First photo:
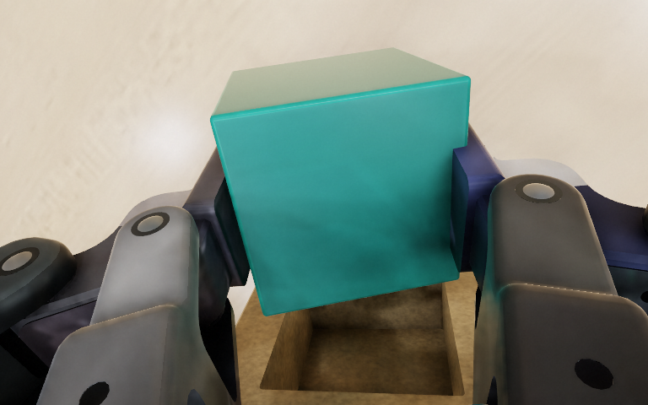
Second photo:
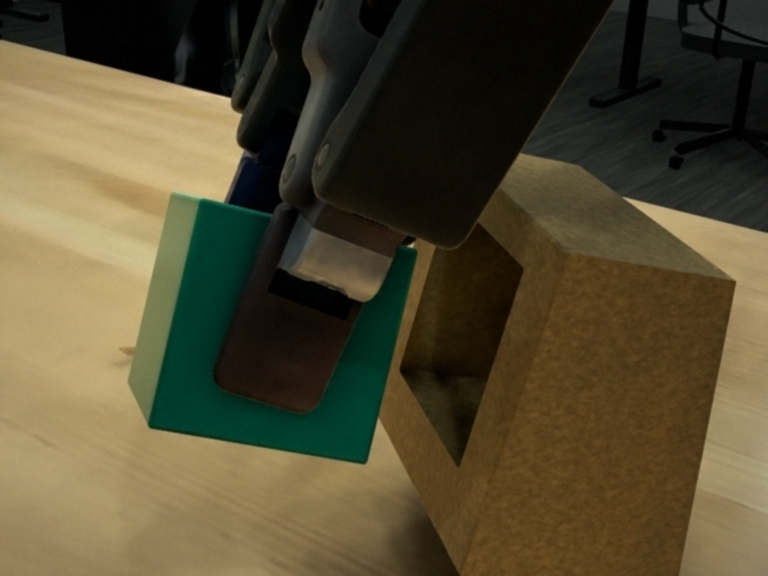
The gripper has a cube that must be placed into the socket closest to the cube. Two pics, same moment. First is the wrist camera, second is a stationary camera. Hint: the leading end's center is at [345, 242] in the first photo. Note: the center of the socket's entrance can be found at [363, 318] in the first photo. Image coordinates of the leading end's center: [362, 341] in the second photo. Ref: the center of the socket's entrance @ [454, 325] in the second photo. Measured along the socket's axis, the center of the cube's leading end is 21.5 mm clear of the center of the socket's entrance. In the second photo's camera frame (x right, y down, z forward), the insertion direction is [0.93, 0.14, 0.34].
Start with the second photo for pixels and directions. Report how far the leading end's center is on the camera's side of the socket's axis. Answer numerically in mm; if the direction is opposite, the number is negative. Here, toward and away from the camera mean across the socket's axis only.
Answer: 0.6
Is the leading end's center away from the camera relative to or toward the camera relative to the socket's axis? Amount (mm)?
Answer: Toward, 0.6 mm
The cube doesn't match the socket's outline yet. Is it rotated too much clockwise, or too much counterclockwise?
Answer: It's rotated too much counterclockwise.
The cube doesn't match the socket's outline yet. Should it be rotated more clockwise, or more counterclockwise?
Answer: It should be rotated more clockwise.
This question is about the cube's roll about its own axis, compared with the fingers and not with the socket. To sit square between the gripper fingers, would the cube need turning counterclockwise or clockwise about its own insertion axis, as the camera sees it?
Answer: Clockwise
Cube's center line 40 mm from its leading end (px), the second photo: [182, 304]
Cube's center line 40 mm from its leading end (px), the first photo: [328, 94]
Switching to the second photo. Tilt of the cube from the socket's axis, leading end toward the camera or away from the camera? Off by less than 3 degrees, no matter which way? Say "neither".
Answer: neither
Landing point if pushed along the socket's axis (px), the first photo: [354, 304]
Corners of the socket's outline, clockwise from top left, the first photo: [300, 270], [441, 266], [465, 397], [258, 389]
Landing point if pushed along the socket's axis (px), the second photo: [451, 353]
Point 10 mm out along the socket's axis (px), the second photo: [413, 319]
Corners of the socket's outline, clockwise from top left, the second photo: [451, 193], [524, 268], [458, 470], [398, 370]
